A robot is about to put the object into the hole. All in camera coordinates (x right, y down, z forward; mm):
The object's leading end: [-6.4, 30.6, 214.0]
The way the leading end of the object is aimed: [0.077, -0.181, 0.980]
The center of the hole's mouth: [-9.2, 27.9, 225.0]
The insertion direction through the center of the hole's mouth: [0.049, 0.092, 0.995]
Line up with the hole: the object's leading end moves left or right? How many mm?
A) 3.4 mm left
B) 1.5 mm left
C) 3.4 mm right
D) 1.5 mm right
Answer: A

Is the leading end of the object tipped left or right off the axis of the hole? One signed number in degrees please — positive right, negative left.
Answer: 1.7

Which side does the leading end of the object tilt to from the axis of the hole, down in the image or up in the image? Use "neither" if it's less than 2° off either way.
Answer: up

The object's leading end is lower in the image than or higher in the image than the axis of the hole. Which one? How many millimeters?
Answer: lower, 3.7 mm
